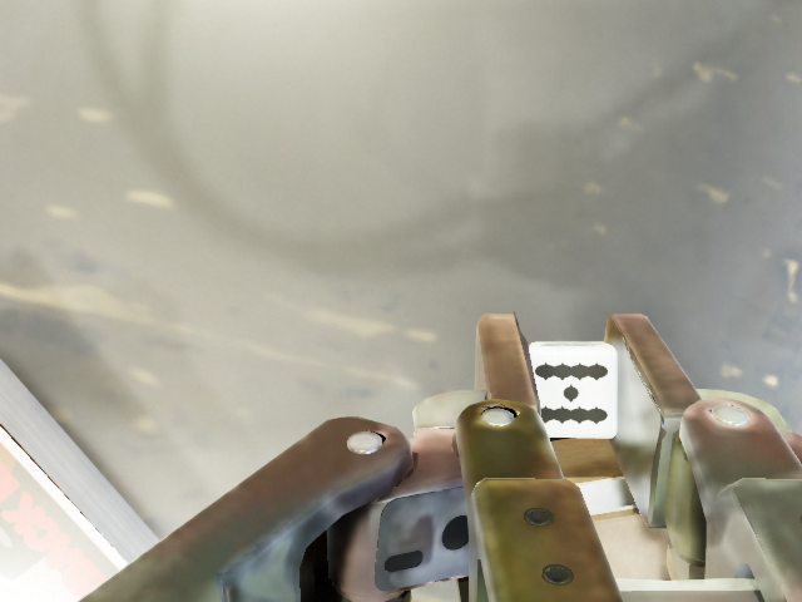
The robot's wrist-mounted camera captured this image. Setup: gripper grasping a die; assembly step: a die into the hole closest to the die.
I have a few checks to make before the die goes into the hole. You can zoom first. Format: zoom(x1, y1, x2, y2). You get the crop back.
zoom(500, 310, 770, 580)
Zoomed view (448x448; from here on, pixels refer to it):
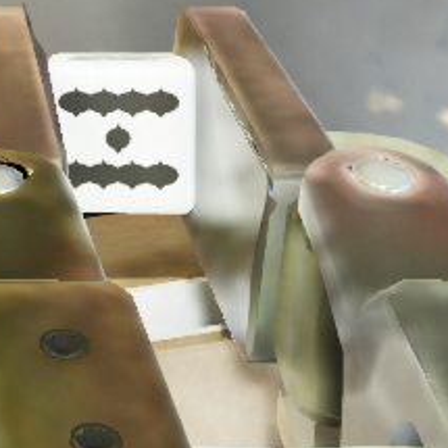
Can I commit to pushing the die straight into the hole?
Not yet. Swing the die's rear end 8 degrees left, pivoting on its leading end. Twist it 9 degrees counterclockwise, as seen from its rear end. Shift the die 4.1 mm right. Then push it straight in.
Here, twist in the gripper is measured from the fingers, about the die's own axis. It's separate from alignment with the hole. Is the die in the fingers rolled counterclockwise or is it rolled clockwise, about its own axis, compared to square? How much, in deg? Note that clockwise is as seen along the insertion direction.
Clockwise, 10 degrees
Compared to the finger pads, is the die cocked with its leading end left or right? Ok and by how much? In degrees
Right, 1 degree
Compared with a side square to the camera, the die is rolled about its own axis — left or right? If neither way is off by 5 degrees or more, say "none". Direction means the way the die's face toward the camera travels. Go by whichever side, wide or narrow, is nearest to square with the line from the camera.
none
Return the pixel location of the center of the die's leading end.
(117, 202)
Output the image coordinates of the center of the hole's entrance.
(173, 307)
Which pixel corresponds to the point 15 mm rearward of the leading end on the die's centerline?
(116, 64)
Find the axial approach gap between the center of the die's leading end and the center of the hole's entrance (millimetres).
12.3 mm
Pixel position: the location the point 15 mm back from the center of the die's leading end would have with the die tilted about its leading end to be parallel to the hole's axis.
(96, 66)
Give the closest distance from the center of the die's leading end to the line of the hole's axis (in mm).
4.2 mm
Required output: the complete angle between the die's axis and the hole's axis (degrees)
9 degrees
